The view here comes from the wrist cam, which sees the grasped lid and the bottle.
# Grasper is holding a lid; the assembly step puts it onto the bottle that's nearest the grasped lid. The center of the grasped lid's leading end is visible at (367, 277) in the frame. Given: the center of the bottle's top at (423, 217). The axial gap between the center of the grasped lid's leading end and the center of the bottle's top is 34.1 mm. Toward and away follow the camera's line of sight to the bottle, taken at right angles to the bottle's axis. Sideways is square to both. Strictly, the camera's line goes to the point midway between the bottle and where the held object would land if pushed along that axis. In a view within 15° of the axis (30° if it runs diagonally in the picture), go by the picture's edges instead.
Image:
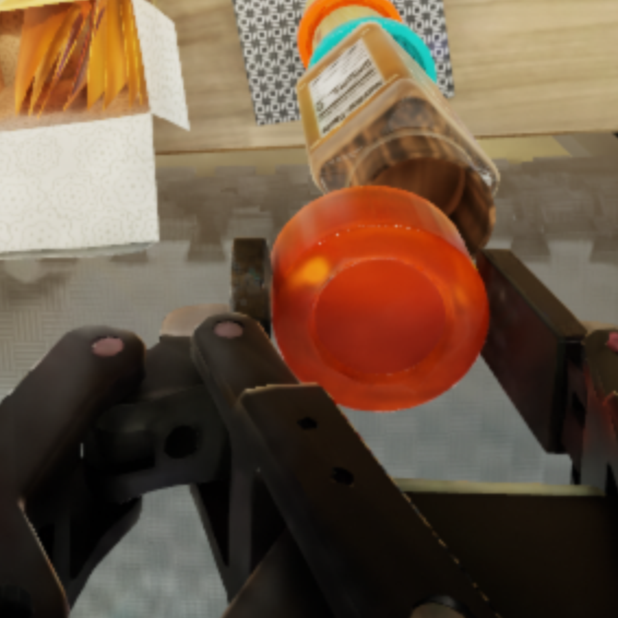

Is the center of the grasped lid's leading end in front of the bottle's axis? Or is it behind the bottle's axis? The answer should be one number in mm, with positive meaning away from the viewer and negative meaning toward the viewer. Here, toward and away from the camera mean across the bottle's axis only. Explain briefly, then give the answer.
Leading end at (367, 277), bottle at (423, 217)
Gap along the axis ≈ 34.1 mm
Pushed straight on, it lands at (347, 202)
Its miss has a component of 37.4 px toward the viewer
Scale that way ≈ 3.44 px/mm
Offset = 37.4 / 3.44 = 10.9 mm
Answer: -10.9

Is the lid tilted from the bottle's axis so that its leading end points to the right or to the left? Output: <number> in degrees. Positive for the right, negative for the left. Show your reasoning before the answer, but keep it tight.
Leading end at (367, 277)
10 mm back along its center line: (376, 305)
If it were straight, that would be at (375, 305)
The difference has a component of 0.8 px to the right
At about 4.85 px/mm, that's 0.8 / 4.85 = 0.2 mm
Its back end leans asin(0.2 / 10) = 1° that way, so its leading end points to the left
Answer: -1

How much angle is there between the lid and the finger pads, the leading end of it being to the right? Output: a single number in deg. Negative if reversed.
0
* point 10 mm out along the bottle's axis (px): (432, 237)
